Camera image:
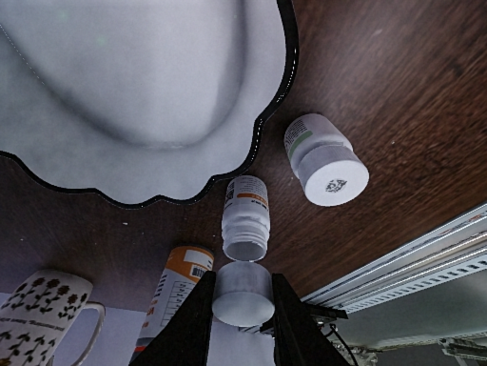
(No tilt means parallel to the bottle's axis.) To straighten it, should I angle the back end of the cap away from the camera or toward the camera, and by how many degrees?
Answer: Away from the camera, 13.4 degrees
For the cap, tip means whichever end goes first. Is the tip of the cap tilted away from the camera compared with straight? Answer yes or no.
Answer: yes
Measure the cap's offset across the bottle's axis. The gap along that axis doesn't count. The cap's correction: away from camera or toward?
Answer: Toward the camera.
